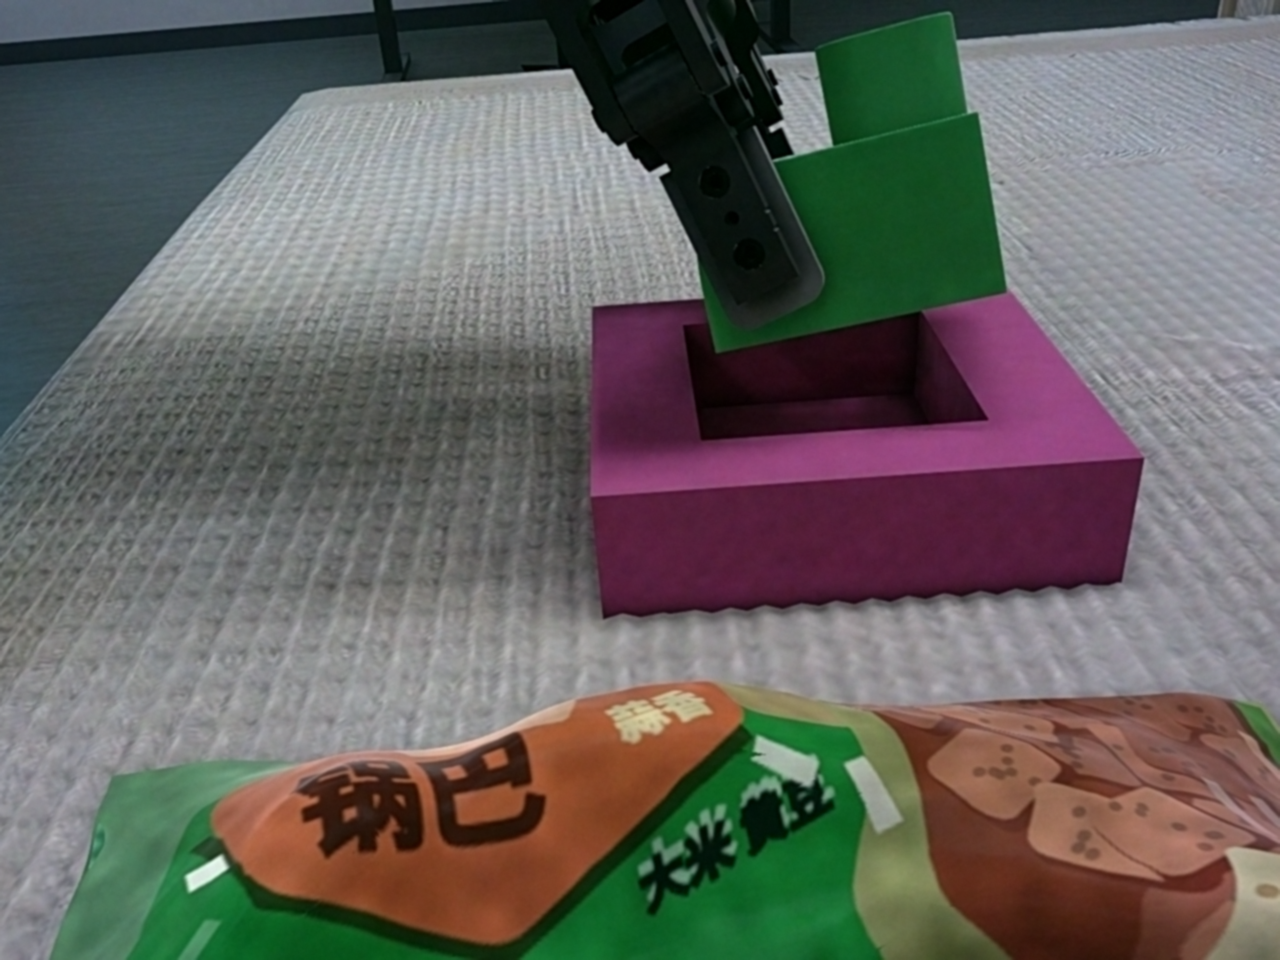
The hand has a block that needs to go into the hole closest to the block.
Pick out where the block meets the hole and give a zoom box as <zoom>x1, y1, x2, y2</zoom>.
<zoom>540, 0, 1160, 620</zoom>
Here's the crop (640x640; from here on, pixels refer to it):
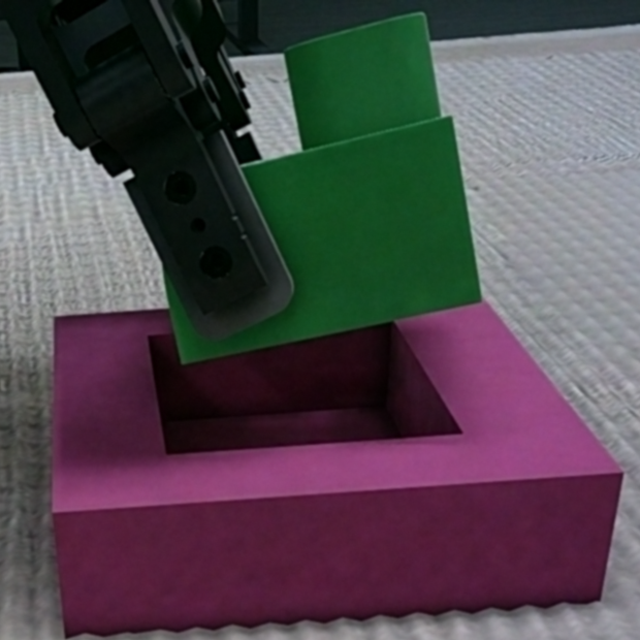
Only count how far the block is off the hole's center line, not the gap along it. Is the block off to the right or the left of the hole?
It's off to the right.
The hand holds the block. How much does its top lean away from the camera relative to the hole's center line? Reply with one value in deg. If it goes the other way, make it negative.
15
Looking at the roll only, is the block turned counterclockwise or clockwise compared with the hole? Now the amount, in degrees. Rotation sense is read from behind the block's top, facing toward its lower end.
Clockwise, 11 deg
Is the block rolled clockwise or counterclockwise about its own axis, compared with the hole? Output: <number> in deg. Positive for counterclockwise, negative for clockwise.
-11
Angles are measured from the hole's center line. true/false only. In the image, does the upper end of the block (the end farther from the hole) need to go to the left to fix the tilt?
false
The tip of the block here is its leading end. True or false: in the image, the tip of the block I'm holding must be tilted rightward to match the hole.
False
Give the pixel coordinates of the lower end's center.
(330, 313)
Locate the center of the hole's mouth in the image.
(290, 380)
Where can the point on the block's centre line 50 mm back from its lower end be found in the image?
(288, 93)
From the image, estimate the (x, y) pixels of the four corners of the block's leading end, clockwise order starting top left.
(213, 321), (458, 269), (483, 302), (181, 364)
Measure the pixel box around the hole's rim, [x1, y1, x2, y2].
[147, 317, 463, 455]
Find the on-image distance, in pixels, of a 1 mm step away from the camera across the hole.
1.8
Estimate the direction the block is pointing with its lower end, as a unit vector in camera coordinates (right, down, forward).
[0.23, 0.94, 0.24]
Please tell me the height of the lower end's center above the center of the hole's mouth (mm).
16.9 mm
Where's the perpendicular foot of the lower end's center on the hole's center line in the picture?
(291, 314)
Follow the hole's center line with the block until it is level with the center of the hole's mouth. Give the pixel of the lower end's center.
(327, 379)
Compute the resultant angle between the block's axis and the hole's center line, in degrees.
20 deg
